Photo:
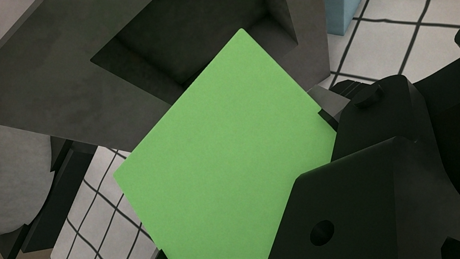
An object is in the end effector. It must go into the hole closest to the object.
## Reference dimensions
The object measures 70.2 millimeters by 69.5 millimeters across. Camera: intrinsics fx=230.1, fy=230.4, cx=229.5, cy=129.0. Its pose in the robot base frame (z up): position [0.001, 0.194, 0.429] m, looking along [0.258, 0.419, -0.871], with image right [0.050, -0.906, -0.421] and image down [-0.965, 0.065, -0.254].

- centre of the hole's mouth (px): (217, 51)
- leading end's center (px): (213, 115)
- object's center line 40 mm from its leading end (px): (269, 183)
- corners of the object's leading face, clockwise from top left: (240, 26), (282, 75), (202, 153), (110, 174)
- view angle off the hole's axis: 46°
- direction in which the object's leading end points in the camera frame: [-0.62, -0.75, 0.24]
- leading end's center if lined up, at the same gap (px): (237, 82)
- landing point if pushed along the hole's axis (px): (197, 84)
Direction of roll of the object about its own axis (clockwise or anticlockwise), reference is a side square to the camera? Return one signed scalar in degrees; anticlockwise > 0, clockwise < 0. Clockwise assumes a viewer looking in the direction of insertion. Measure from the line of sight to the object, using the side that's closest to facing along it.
19
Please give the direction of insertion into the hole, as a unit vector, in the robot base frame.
[0.85, 0.53, 0.00]
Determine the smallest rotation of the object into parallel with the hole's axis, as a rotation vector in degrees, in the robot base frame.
[-7, 12, -7]
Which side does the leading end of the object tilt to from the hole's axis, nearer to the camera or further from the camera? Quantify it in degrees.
nearer, 12°
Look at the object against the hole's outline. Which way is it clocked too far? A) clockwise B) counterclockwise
B
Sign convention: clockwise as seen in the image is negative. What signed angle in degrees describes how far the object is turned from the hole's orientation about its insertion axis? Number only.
7
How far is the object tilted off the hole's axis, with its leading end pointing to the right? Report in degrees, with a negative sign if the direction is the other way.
-10
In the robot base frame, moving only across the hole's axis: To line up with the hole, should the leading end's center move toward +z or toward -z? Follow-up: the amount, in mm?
+z, 9.2 mm
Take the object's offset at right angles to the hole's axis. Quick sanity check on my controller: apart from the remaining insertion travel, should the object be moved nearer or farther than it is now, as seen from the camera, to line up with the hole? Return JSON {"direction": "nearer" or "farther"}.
{"direction": "nearer"}
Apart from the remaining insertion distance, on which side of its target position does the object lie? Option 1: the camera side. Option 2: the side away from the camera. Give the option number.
2
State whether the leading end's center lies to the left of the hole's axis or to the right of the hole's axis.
left
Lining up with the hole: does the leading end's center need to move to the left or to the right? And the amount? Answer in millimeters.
right, 16.4 mm
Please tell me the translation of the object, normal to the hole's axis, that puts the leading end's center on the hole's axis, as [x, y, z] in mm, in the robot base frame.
[9.8, -15.7, 9.2]
